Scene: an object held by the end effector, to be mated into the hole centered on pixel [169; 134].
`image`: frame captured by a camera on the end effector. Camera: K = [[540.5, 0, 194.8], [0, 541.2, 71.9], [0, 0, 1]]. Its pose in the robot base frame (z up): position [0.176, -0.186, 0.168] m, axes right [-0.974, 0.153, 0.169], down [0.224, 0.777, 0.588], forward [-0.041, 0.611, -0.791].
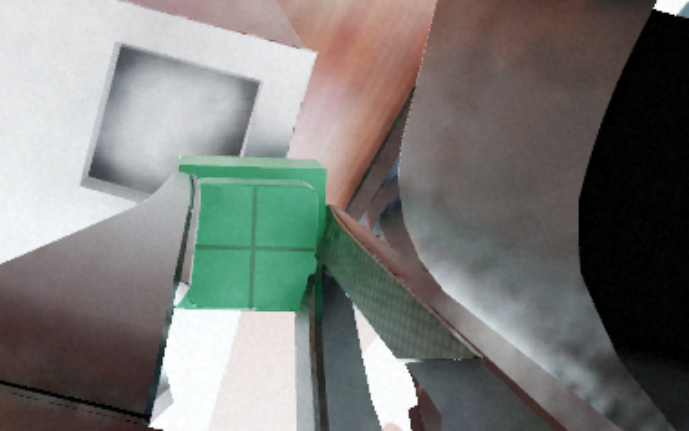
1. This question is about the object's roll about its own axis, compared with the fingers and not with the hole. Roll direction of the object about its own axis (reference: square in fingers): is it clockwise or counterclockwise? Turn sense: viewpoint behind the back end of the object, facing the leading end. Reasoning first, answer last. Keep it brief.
Across its leading end, its midline runs from (177, 222) to (313, 226)
Square in the fingers, that would run from (179, 208) to (311, 240)
So it's rolled about 12° counterclockwise
=> counterclockwise

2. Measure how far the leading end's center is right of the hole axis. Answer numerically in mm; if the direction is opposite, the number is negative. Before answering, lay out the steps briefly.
Leading end at (245, 224), hole at (169, 134)
Gap along the axis ≈ 3.5 mm
Pushed straight in, it lands at (245, 219)
Its miss has a component of 85.6 px right
Scale that way ≈ 4.25 px/mm
Offset = 85.6 / 4.25 = 20.1 mm
=> 20.1

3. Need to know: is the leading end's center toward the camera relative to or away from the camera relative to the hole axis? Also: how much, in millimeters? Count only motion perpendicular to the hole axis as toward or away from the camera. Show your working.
Leading end at (245, 224), hole at (169, 134)
Gap along the axis ≈ 3.5 mm
Pushed straight in, it lands at (245, 219)
Its miss has a component of 73.4 px away from the camera
Scale that way ≈ 4.16 px/mm
Offset = 73.4 / 4.16 = 17.6 mm
=> away, 17.6 mm

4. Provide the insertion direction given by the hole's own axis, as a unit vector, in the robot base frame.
[-0.12, 0.55, -0.83]

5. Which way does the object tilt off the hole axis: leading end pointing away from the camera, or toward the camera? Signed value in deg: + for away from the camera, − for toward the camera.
2

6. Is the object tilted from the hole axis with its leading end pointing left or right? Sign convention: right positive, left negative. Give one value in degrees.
-4

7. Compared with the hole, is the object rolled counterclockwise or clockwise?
counterclockwise
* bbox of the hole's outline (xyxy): [78, 41, 264, 226]
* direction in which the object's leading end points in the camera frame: [-0.01, -0.06, 1.00]
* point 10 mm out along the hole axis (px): (164, 143)
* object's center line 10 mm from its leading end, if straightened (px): (247, 241)
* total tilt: 4°
